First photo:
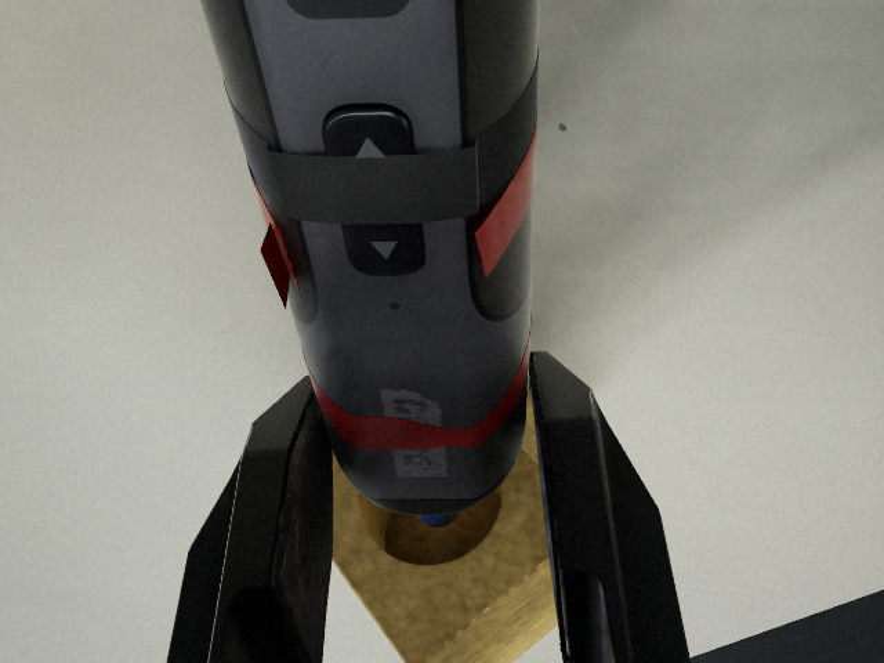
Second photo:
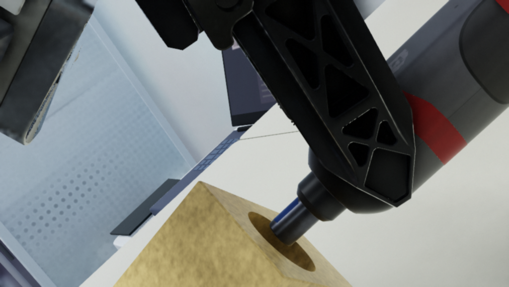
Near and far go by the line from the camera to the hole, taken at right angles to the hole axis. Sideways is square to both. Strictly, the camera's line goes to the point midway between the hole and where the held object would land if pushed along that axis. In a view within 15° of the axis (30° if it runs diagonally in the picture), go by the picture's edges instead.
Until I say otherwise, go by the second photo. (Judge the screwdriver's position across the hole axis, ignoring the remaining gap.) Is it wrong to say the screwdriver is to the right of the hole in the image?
Yes

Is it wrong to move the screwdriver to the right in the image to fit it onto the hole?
No

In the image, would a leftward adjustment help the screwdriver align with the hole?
No

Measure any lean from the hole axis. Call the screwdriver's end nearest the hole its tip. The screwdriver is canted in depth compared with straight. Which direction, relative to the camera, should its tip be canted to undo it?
Toward the camera

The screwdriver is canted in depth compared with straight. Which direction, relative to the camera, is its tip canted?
Away from the camera

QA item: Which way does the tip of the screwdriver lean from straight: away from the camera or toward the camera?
The tip leans 4° away from the camera.

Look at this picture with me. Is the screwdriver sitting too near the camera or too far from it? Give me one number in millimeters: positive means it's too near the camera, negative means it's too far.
+3.1 mm

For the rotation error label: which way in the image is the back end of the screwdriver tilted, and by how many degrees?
Right, 7°

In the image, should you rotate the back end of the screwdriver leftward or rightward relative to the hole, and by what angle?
Leftward, 7°

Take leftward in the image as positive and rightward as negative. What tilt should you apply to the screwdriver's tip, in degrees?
-7°
